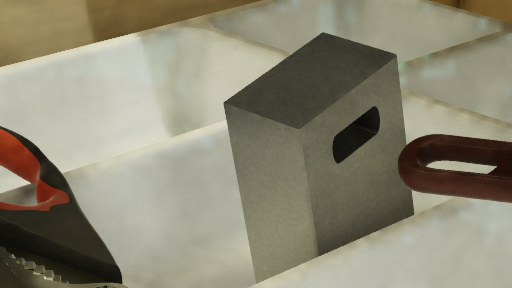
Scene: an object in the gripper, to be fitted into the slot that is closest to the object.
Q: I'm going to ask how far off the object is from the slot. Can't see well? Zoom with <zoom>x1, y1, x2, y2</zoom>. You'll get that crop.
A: <zoom>250, 20, 500, 270</zoom>
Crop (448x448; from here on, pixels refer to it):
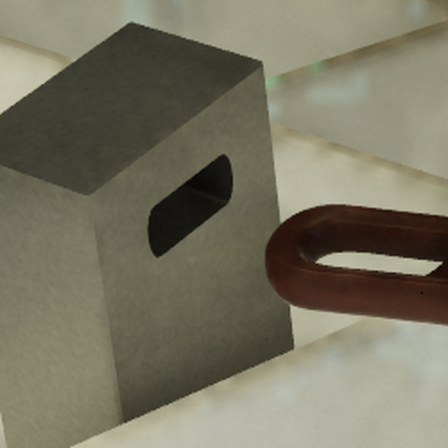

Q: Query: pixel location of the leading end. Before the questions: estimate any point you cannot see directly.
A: [270, 249]

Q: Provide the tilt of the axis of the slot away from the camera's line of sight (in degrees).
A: 55 deg

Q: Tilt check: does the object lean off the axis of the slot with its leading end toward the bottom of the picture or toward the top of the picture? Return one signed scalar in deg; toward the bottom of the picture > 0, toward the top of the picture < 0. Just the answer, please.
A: 11

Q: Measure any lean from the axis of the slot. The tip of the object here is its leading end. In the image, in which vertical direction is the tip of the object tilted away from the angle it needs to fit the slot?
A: Down

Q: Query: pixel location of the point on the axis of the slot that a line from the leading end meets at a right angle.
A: [261, 230]

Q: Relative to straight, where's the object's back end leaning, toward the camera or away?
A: It's leaning away from the camera.

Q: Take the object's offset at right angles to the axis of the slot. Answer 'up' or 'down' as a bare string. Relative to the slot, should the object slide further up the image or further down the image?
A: up

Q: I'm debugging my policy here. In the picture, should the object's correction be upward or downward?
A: Upward

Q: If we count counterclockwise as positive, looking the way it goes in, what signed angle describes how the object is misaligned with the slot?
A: 5°

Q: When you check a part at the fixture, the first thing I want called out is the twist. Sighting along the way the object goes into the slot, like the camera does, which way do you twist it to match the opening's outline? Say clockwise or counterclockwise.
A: clockwise

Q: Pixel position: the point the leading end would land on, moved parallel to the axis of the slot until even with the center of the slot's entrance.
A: [200, 224]

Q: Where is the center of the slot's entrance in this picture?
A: [190, 205]

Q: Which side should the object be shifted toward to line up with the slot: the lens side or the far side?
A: the lens side

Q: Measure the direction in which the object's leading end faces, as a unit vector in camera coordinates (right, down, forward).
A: [-0.85, -0.11, 0.51]
